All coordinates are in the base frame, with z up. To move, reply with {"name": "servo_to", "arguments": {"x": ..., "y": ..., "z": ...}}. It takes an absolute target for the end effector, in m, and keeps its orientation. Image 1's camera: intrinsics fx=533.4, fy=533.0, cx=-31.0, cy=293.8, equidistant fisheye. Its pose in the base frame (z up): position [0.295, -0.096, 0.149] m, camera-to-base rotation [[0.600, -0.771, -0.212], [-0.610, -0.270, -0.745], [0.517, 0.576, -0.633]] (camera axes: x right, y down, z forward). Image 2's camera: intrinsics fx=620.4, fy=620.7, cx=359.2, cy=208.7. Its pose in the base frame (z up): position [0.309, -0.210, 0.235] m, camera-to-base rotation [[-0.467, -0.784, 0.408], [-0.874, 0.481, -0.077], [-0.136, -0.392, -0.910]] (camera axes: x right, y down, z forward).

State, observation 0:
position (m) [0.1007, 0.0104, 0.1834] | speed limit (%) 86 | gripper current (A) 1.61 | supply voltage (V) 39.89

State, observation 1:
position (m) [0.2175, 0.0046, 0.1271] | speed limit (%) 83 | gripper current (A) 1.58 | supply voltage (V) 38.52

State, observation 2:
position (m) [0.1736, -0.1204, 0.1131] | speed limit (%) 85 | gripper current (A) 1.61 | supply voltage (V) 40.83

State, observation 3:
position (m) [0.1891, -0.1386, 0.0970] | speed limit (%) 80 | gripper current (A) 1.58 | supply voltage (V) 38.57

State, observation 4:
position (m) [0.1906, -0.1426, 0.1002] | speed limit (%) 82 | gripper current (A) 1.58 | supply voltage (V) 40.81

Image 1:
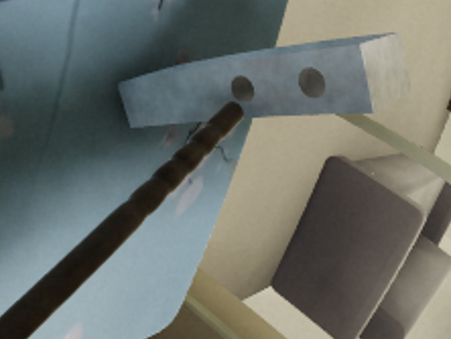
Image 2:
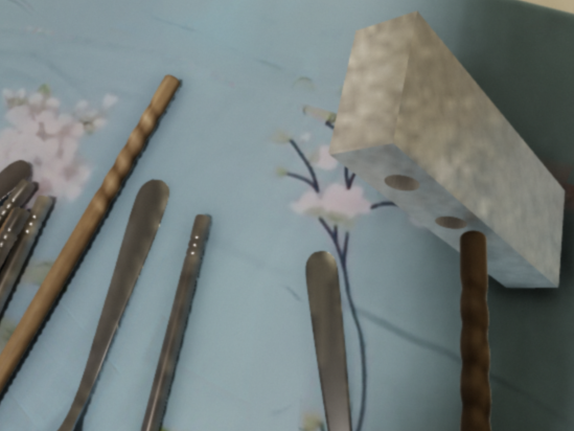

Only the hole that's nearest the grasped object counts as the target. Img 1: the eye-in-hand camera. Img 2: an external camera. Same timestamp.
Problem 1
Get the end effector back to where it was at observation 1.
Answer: {"name": "servo_to", "arguments": {"x": 0.2175, "y": 0.0046, "z": 0.1271}}

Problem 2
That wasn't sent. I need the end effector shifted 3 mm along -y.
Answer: {"name": "servo_to", "arguments": {"x": 0.1906, "y": -0.1456, "z": 0.1002}}
